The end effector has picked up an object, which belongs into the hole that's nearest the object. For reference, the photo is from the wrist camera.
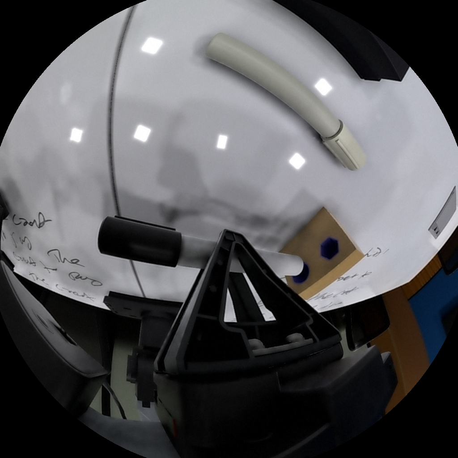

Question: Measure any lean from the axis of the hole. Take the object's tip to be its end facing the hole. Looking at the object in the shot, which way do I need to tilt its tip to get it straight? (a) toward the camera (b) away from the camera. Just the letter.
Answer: a
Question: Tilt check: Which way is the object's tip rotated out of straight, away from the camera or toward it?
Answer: The tip is rotated 2° away from the camera.
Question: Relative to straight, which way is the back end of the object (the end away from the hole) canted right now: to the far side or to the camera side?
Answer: Camera side
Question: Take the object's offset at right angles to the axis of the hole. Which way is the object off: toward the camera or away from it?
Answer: Toward the camera, 3.7 mm.
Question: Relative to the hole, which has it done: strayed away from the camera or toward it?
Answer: toward
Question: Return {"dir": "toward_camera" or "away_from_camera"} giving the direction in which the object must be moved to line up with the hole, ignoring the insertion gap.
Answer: {"dir": "away_from_camera"}
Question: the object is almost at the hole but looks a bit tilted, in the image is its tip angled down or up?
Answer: its tip is angled up.
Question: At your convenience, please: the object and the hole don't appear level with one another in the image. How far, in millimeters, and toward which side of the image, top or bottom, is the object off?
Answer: Toward the top, 5.3 mm
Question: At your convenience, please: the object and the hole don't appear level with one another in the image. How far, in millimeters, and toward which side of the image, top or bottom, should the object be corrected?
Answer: Toward the bottom, 5.3 mm
